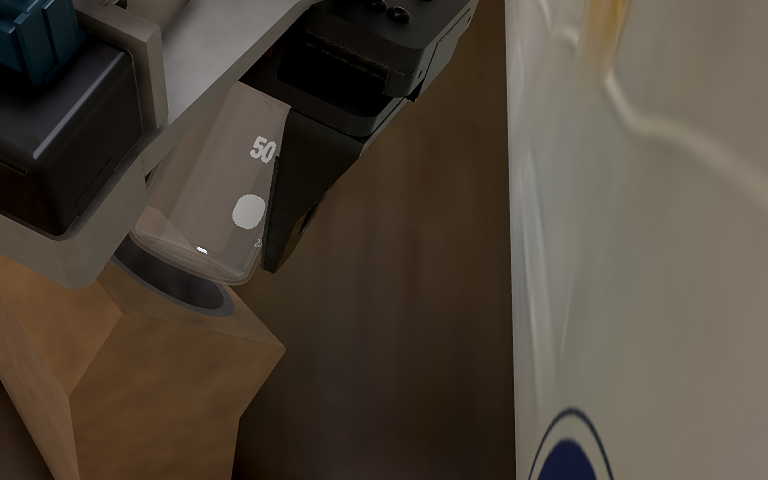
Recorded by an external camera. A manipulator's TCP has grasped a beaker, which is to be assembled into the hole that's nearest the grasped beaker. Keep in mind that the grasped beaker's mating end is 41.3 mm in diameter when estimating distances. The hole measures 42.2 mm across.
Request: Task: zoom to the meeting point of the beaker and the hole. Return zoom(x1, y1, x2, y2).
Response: zoom(10, 70, 330, 390)
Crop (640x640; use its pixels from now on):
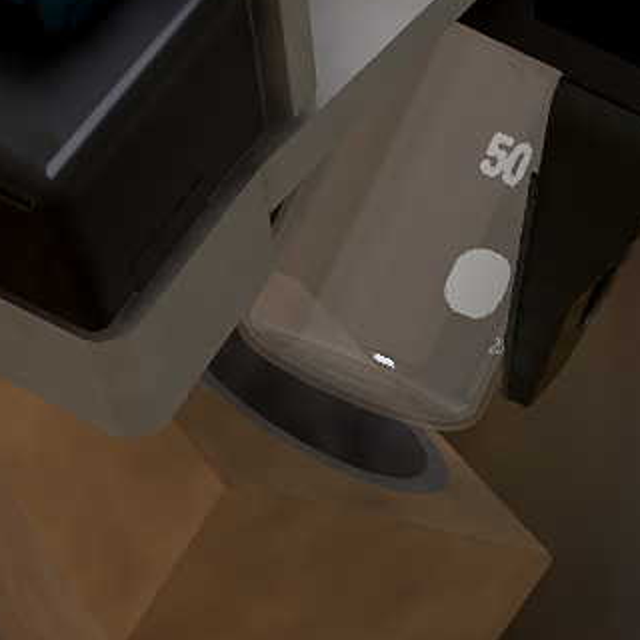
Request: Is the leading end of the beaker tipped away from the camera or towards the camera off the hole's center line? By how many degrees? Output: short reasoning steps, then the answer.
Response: If it were straight, the beaker would be seen about 74° from end-on
It's seen about 81° from end-on
Its tail end leans 81 - 74 = 7° away from the camera, so its leading end points towards the camera
Answer: towards, 7°
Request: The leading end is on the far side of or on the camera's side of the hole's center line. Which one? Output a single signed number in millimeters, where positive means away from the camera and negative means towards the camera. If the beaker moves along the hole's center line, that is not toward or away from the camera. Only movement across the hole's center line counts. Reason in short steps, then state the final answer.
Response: Leading end at (351, 383), hole at (312, 397)
Gap along the axis ≈ 5.7 mm
Pushed straight in, it lands at (331, 412)
Its miss has a component of 2.6 px towards the camera
Scale that way ≈ 1.93 px/mm
Offset = 2.6 / 1.93 = 1.3 mm
Answer: -1.3
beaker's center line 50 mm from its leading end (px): (485, 91)
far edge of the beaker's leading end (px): (362, 367)
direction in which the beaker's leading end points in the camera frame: [-0.43, 0.90, 0.05]
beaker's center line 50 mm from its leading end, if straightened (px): (525, 117)
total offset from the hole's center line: 4.0 mm
